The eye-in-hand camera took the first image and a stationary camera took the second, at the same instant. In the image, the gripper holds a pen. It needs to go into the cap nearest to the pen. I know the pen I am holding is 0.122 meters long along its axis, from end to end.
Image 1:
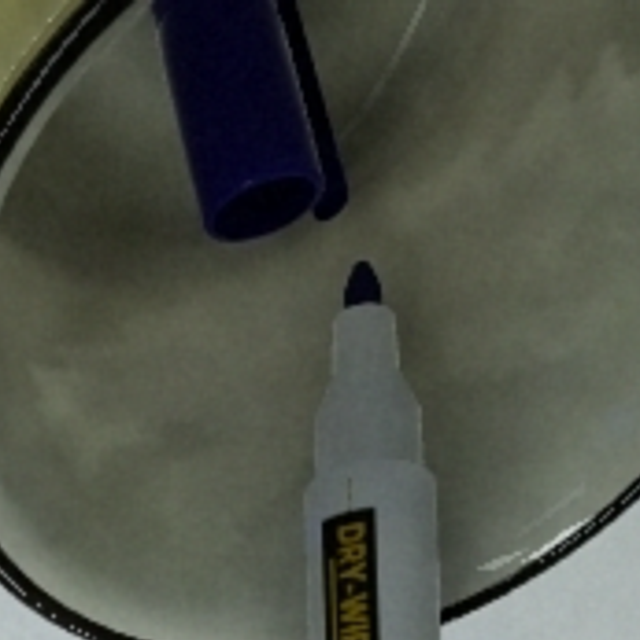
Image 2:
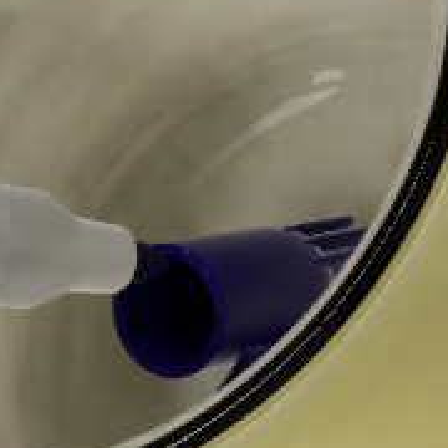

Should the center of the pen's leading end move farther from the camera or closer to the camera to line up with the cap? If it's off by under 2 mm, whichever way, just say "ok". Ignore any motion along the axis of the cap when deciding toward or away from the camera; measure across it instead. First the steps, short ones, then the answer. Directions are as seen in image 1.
Image 1: leading end at [361, 261], cap at [264, 208]
Image 2: leading end at [164, 265], cap at [166, 311]
Let g be the gap along the axis, d the offset away from image 1's camera, and s the offset to the right in image 1
s ≈ 9.5 mm
In image 1 it looks 9.2 mm out along the axis: 0.91 g + 0.41 d - 0.01 s = 9.2
In image 2 it looks -4.9 mm across the axis (down is positive): 0.98 d + 0.2 s = -4.9
Solving: g = 13.3 mm, d = -6.9 mm
Final answer: farther

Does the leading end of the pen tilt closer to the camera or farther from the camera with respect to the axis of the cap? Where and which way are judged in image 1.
farther

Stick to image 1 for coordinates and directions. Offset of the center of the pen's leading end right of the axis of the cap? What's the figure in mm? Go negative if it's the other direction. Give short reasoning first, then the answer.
Leading end at [361, 261], cap at [264, 208]
Gap along the axis ≈ 13.3 mm
Pushed straight in, it lands at [333, 151]
Its miss has a component of 81.6 px right
Scale that way ≈ 8.58 px/mm
Offset = 81.6 / 8.58 = 9.5 mm
Final answer: 9.5

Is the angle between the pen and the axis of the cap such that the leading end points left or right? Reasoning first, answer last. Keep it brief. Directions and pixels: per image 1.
Leading end at [361, 261]
30 mm back along its center line: [370, 502]
If it were straight, that would be at [424, 507]
The difference has a component of 52.3 px left
At about 8.77 px/mm, that's 52.3 / 8.77 = 6.0 mm
Its back end leans asin(6.0 / 30) = 12° that way, so its leading end points right
Final answer: right
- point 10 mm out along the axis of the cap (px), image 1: [284, 287]
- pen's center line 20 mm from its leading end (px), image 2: [25, 248]
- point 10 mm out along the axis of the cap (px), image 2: [115, 323]
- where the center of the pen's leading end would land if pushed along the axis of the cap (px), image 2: [232, 251]

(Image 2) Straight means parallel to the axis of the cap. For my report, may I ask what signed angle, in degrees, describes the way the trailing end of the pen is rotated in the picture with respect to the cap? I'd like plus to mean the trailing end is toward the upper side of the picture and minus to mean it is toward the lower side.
+13°

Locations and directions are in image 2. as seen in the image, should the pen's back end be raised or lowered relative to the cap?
it should be lowered.

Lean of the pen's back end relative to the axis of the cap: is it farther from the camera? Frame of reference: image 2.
yes
